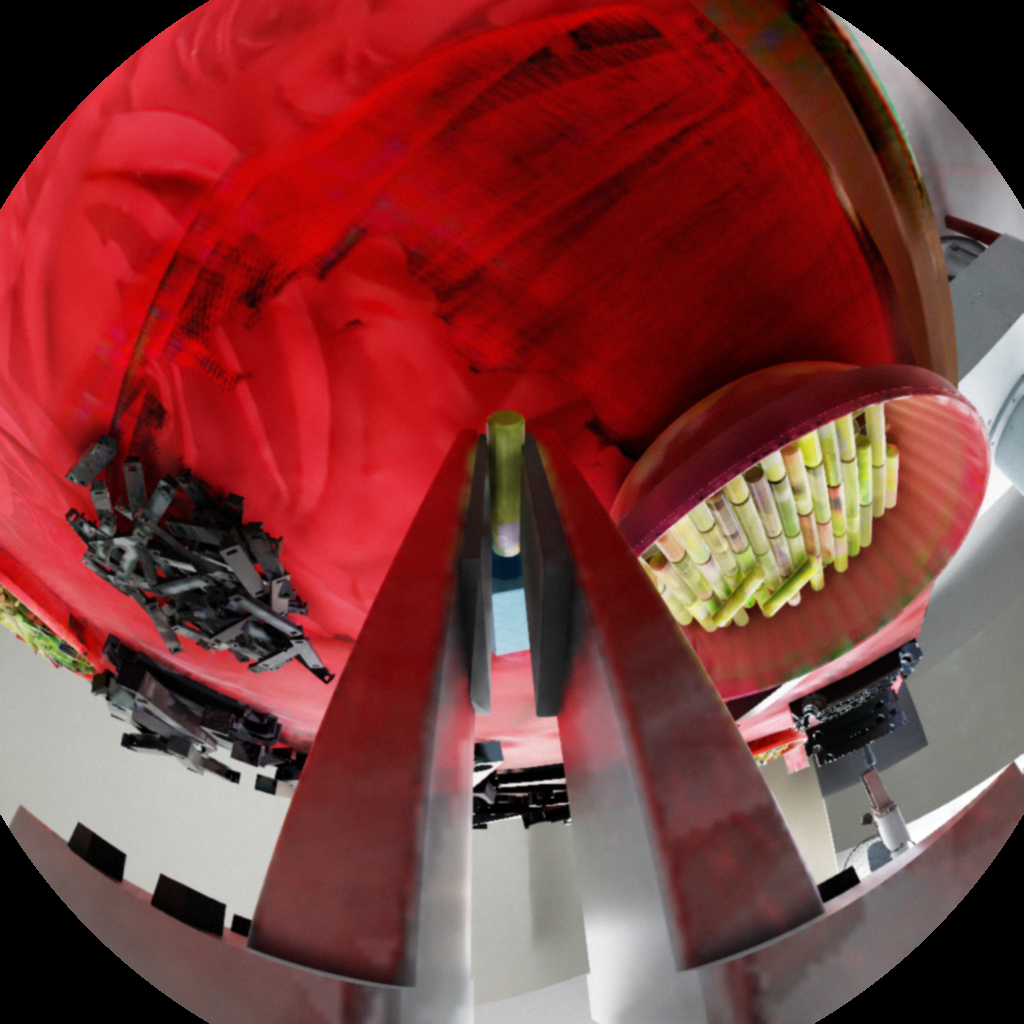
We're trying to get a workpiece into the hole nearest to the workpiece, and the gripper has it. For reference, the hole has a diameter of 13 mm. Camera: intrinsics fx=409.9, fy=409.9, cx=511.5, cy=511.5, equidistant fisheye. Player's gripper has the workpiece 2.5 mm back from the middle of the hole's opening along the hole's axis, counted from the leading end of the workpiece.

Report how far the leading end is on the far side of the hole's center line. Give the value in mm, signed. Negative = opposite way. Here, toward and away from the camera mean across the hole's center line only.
2
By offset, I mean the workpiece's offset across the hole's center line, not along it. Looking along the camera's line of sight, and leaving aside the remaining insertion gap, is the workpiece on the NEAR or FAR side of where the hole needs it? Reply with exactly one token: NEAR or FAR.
FAR
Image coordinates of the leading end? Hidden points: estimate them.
(507, 547)
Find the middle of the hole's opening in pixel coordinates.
(506, 559)
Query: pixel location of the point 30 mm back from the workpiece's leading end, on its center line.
(505, 447)
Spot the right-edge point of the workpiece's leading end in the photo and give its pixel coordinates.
(522, 547)
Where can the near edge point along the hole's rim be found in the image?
(506, 580)
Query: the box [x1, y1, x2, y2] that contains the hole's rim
[481, 540, 531, 580]
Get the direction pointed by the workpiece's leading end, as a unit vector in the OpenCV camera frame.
[0.00, 0.74, 0.68]
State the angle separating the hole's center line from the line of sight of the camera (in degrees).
39°
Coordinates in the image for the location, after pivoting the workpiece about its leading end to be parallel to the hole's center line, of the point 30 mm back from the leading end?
(505, 449)
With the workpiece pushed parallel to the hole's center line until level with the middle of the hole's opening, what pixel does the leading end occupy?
(507, 554)
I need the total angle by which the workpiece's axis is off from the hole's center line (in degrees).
1°
